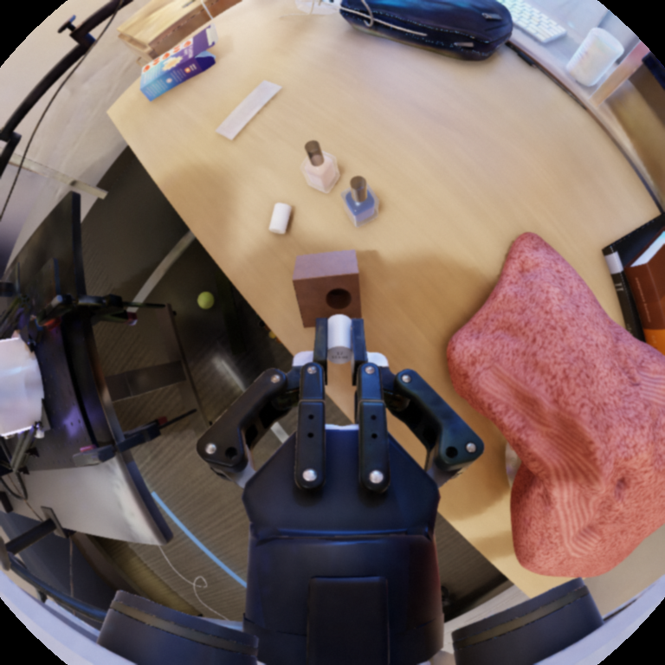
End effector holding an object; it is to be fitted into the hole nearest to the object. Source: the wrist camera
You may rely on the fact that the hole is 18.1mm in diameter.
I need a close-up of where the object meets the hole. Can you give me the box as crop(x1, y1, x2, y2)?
crop(280, 250, 390, 360)
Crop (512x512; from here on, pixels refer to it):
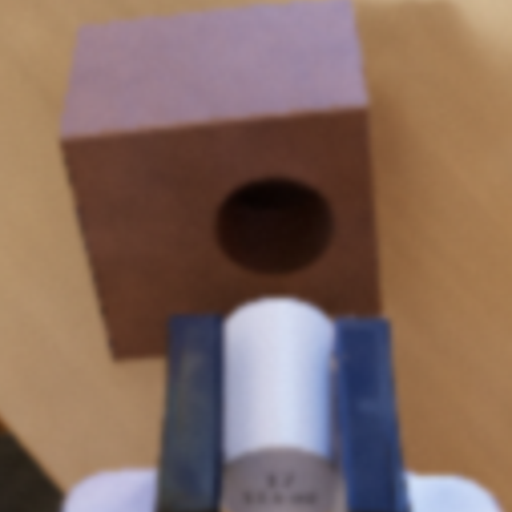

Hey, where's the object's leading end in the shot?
(277, 343)

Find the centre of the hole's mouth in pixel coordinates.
(274, 227)

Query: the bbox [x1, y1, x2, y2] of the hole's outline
[214, 178, 334, 274]

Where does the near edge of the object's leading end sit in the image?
(275, 298)

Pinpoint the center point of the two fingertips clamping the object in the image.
(277, 367)

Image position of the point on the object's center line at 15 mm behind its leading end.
(278, 420)

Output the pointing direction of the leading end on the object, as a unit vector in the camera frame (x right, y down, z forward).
[0.01, -0.70, 0.71]

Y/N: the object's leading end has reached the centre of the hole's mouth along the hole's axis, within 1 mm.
no

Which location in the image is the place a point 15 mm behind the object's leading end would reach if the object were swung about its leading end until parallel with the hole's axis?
(280, 419)

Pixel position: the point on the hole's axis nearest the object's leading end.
(278, 311)

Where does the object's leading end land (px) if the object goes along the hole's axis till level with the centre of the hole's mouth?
(274, 259)

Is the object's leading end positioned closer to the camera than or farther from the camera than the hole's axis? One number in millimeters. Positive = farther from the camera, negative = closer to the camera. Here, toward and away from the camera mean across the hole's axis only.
6

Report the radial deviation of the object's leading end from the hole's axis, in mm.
6
